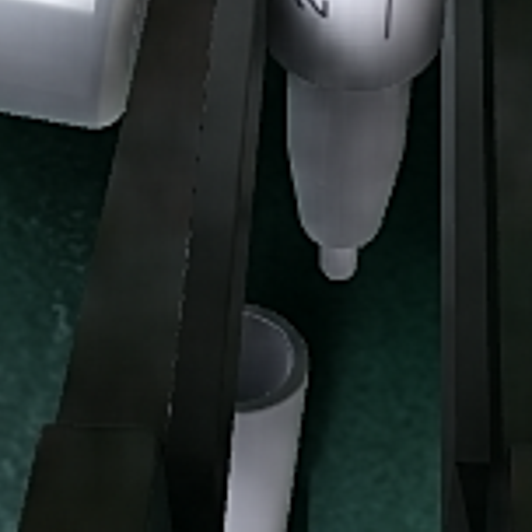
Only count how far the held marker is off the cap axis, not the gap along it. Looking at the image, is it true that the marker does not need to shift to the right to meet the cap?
Yes
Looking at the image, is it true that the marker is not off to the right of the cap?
No
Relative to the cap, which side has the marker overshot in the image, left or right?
Right
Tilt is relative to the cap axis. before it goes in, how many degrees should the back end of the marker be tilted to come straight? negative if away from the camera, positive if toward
-12°
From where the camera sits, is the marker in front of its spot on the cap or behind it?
in front
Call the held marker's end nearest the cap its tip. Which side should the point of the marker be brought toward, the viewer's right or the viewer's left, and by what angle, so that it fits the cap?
The viewer's left, 3°
